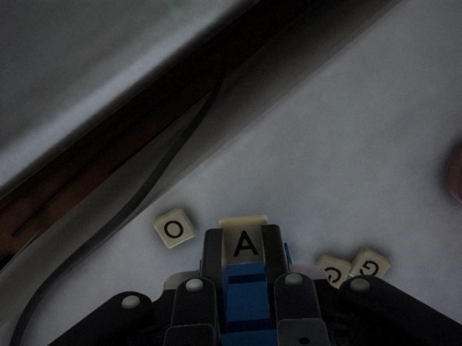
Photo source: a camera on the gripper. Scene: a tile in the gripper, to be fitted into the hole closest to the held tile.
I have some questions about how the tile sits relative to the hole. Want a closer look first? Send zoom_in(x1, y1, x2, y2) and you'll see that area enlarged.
zoom_in(120, 116, 350, 346)
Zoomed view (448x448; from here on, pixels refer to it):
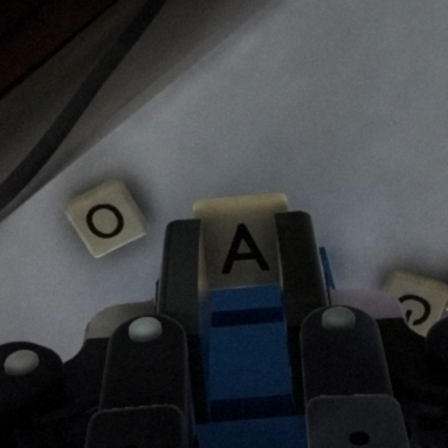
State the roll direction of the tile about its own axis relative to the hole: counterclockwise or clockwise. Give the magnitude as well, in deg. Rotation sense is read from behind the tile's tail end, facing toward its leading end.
Counterclockwise, 1 degree
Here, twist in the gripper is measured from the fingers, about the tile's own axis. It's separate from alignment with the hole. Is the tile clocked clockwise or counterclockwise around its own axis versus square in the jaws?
Counterclockwise
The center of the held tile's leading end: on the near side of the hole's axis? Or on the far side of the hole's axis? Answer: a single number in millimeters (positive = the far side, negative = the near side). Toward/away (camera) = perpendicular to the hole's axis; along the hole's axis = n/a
-3.9
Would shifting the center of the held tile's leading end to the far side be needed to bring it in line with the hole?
Yes
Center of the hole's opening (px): (257, 407)
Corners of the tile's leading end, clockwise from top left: (201, 282), (291, 274), (294, 285), (201, 293)
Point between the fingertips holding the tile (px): (244, 256)
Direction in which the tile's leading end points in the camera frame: [0.09, 0.95, 0.31]
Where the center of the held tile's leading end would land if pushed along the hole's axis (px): (259, 418)
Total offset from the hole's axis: 3.9 mm
